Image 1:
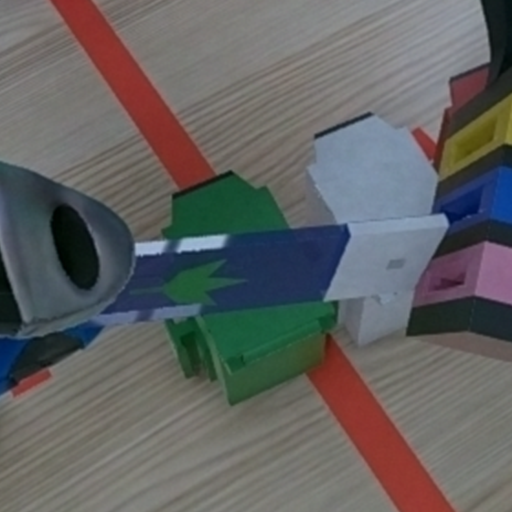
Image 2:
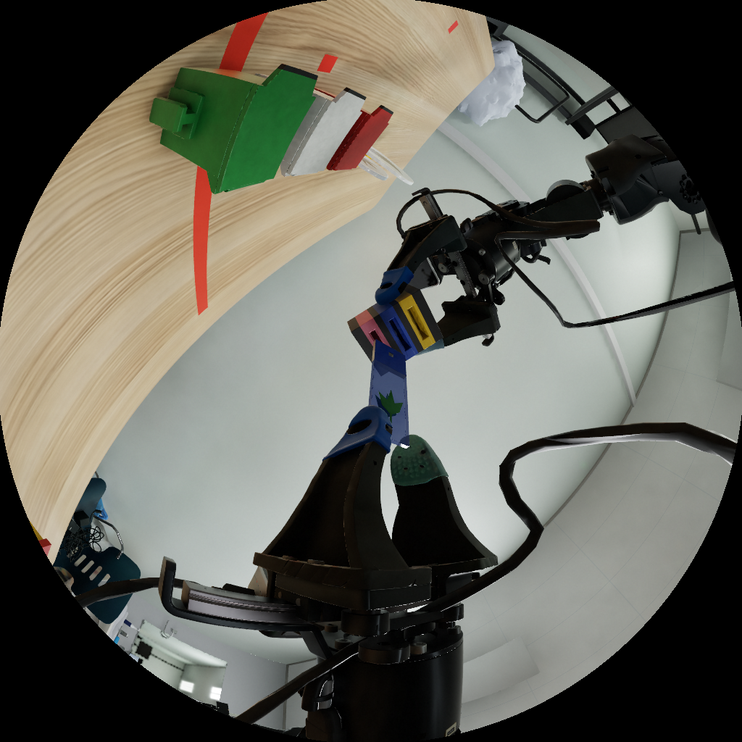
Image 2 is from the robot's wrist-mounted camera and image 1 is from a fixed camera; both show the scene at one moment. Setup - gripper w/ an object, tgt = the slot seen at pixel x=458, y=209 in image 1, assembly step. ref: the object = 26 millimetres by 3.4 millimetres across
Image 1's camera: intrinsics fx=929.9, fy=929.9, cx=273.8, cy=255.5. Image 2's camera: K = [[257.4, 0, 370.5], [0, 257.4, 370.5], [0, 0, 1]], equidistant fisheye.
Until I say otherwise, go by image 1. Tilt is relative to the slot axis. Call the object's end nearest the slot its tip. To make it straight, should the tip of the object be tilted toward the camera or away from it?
The tip should be tilted 11.0° toward the camera.
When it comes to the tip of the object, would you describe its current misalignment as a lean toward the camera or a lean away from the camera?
Away
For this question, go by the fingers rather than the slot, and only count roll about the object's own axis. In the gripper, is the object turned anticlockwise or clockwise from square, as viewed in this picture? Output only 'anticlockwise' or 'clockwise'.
anticlockwise
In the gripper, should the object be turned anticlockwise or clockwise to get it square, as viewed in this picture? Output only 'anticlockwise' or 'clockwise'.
clockwise
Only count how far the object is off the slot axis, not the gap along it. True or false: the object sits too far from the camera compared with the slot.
False
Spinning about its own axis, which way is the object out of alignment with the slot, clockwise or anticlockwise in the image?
It's out anticlockwise.
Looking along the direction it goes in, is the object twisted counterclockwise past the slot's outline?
Yes.
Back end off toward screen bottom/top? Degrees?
Toward screen bottom, 18.3°
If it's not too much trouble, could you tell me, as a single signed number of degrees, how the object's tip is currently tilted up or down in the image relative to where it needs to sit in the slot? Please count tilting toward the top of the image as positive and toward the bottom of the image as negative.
+18.3°
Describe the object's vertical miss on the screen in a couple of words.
Too far down
